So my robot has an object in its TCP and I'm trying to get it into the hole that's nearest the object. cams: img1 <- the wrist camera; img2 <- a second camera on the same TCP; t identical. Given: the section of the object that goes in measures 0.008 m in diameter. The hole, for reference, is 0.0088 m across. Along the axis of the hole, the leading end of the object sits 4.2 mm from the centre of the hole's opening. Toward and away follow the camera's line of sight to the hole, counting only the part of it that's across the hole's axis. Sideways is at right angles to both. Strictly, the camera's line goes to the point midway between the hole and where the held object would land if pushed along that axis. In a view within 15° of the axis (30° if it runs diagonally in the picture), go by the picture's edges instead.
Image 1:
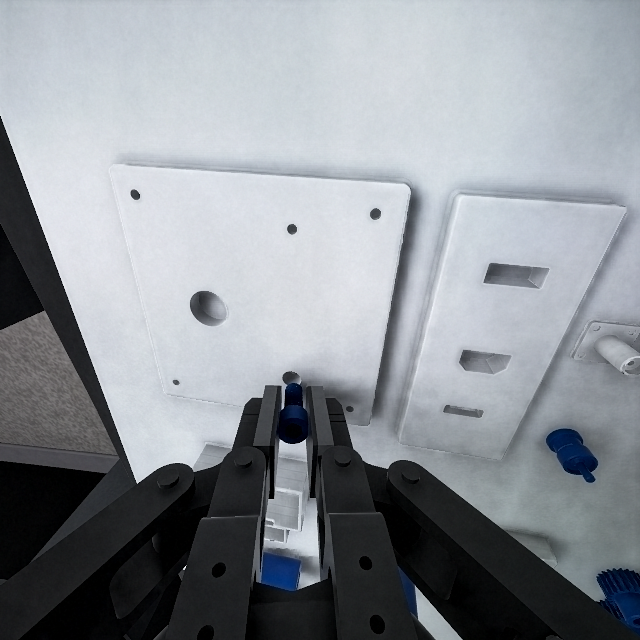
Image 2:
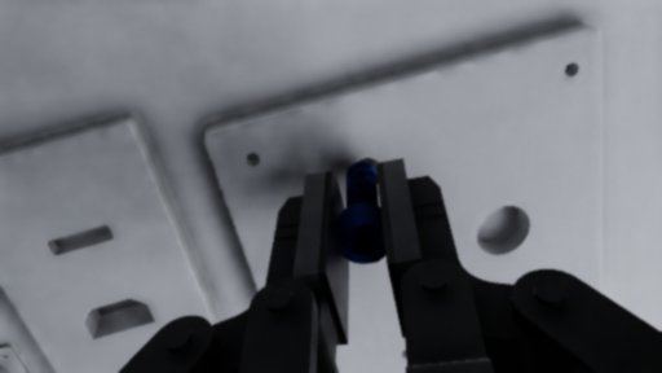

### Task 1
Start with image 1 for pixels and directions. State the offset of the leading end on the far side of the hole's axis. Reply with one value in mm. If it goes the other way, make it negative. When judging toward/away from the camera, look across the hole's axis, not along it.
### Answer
1.8
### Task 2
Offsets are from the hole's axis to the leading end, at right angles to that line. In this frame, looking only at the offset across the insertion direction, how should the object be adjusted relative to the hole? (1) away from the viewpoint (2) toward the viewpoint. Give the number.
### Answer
2
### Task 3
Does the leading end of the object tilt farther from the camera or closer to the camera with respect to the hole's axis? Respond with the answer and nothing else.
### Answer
Farther
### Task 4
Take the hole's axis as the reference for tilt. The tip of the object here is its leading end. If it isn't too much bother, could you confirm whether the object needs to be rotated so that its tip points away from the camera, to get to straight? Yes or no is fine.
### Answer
No
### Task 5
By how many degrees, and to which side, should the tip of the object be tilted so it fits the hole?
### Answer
10.3° to the right
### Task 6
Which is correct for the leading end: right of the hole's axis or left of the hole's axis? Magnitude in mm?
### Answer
Right, 2.6 mm
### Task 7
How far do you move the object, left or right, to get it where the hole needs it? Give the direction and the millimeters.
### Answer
2.6 mm left
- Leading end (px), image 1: (293, 389)
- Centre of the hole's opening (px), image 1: (291, 379)
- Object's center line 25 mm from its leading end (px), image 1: (293, 425)
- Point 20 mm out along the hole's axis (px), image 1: (280, 409)
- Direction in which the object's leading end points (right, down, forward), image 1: [-0.08, -0.34, 0.94]
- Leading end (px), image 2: (361, 174)
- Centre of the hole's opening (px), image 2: (366, 173)
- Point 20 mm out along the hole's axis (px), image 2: (385, 206)
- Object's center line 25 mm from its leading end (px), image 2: (363, 235)
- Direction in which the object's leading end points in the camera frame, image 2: [0.02, -0.60, 0.80]
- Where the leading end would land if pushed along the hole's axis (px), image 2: (357, 167)
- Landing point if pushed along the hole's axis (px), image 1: (295, 384)
